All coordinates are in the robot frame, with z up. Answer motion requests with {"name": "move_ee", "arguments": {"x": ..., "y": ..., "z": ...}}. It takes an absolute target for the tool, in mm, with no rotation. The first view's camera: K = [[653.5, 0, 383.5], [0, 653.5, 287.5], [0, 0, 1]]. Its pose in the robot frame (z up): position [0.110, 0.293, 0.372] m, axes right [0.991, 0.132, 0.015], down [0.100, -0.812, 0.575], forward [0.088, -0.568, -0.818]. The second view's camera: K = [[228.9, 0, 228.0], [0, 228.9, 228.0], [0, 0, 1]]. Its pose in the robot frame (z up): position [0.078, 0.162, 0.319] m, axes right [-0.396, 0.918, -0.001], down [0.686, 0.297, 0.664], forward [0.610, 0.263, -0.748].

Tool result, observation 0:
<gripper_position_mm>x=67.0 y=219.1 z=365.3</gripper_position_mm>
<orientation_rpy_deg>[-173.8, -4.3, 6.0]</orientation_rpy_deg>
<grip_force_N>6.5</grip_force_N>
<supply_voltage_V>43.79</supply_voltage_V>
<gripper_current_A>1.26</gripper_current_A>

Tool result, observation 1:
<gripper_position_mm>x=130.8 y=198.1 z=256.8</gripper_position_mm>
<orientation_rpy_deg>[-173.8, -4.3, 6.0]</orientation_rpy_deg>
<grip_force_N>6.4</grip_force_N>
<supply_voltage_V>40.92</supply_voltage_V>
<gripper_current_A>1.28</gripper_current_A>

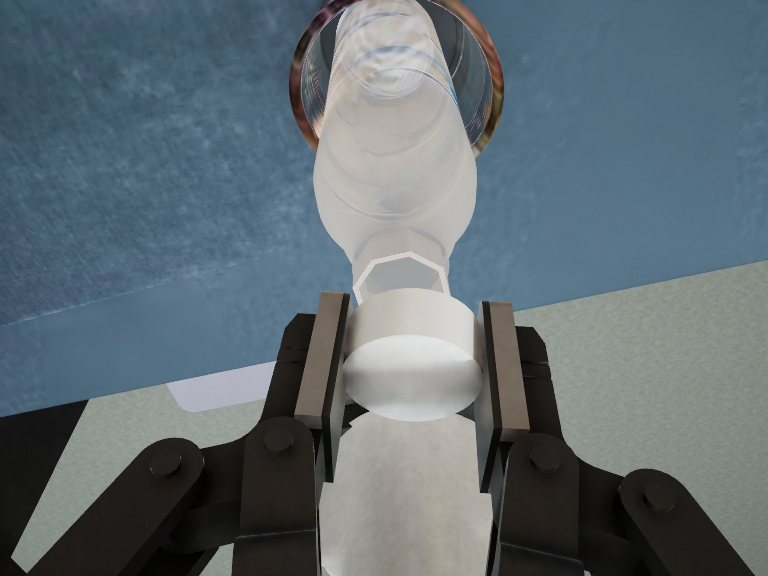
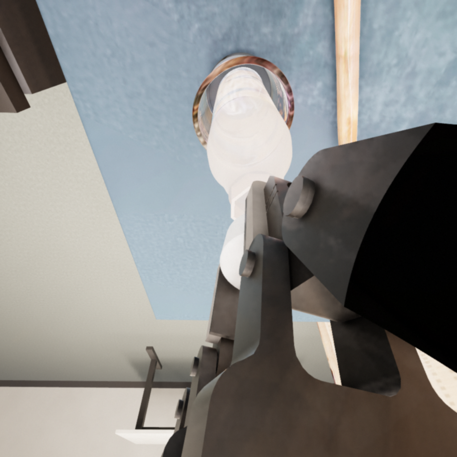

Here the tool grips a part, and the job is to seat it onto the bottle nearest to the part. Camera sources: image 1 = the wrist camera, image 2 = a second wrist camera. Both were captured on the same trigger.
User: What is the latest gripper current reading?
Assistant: 1.28 A
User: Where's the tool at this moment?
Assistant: x=130.8 y=198.1 z=256.8
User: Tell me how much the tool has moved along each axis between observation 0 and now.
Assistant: x=63.8 y=-21.0 z=-108.5
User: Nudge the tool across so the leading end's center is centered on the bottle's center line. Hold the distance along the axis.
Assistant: {"name": "move_ee", "arguments": {"x": 129.1, "y": 196.2, "z": 256.8}}
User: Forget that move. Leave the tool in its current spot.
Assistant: {"name": "move_ee", "arguments": {"x": 130.8, "y": 198.1, "z": 256.8}}
